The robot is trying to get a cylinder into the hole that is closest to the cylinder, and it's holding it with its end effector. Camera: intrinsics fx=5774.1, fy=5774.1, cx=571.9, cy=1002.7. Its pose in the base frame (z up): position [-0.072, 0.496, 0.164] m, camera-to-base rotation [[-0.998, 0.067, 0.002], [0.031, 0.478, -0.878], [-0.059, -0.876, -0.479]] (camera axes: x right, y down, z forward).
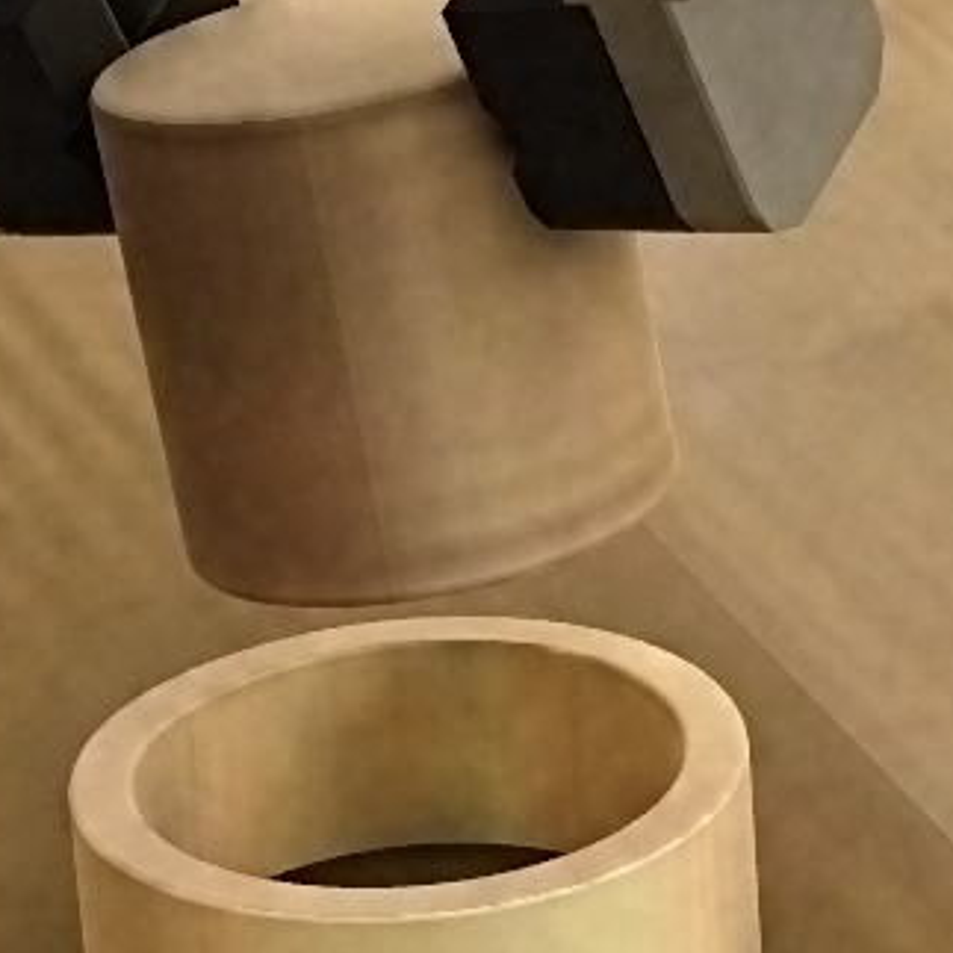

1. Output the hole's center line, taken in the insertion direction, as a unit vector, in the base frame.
[0.00, 0.00, -1.00]

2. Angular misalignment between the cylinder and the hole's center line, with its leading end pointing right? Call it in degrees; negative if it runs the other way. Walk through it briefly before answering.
Leading end at [434, 519]
20 mm back along its center line: [370, 191]
If it were straight, that would be at [409, 196]
The difference has a component of 39.1 px left
At about 17.6 px/mm, that's 39.1 / 17.6 = 2.2 mm
Its back end leans asin(2.2 / 20) = 6° that way, so its leading end points right
=> 6

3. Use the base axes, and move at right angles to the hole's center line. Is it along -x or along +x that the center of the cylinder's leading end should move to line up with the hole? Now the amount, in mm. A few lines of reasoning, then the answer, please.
Move right ≈ -2.6 mm, along [-1.00, -0.03, 0.00]
Move farther from the camera ≈ -3.3 mm, along [0.03, -1.00, 0.00]
x: -2.6 × -1.0 + -3.3 × 0.03 = 2.5 mm
=> +x, 2.5 mm

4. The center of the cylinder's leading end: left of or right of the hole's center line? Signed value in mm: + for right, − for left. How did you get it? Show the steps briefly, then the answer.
Leading end at [434, 519], hole at [409, 760]
Gap along the axis ≈ 13.8 mm
Pushed straight in, it lands at [451, 732]
Its miss has a component of 44.0 px right
Scale that way ≈ 16.88 px/mm
Offset = 44.0 / 16.88 = 2.6 mm
=> 2.6

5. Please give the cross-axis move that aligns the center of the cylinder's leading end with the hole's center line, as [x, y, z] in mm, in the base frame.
[2.5, 3.4, 0.0]

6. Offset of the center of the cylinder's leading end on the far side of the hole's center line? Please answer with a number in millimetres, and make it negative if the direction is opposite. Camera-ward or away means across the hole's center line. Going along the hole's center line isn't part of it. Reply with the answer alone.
3.3

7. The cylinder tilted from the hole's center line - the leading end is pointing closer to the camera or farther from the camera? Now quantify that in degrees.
closer, 5°

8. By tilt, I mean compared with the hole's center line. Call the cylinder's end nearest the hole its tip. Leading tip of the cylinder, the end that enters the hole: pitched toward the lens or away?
Toward the lens
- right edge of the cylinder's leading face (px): [680, 473]
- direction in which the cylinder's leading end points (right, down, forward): [0.17, 0.90, 0.40]
